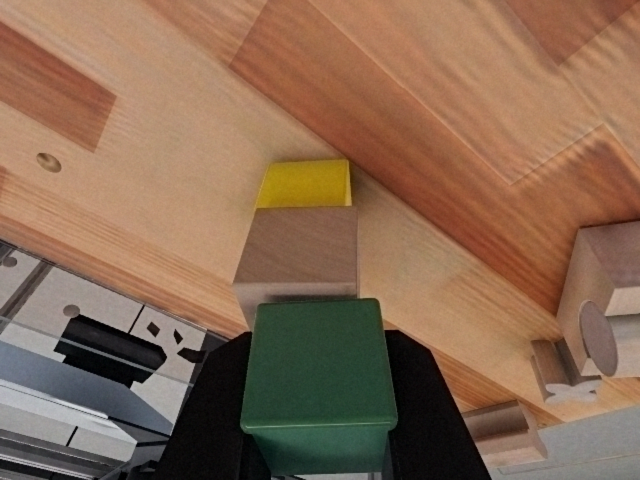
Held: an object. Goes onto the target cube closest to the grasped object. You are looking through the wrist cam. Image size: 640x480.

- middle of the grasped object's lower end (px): (321, 333)
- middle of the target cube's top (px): (300, 321)
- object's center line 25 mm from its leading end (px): (322, 436)
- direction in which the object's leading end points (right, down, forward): [-0.01, -0.68, 0.73]
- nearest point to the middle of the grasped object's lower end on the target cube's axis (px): (299, 327)
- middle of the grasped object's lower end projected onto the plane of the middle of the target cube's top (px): (321, 327)
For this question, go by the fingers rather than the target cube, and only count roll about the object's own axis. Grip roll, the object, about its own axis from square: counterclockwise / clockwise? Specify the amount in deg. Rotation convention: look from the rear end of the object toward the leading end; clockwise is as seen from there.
0°
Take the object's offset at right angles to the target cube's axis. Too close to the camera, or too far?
Too far.
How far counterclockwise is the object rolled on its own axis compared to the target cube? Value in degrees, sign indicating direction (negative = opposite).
-2
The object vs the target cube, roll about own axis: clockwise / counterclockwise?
clockwise
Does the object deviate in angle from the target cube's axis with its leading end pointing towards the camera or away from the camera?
away
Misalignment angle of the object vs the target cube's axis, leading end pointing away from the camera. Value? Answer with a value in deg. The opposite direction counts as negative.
2
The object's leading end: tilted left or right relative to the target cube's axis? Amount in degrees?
left, 5°
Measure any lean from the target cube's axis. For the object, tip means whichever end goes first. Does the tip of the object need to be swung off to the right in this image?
Yes.
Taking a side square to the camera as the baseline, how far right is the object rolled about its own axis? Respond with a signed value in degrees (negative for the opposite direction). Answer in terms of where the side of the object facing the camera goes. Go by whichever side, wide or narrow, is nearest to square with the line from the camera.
-3
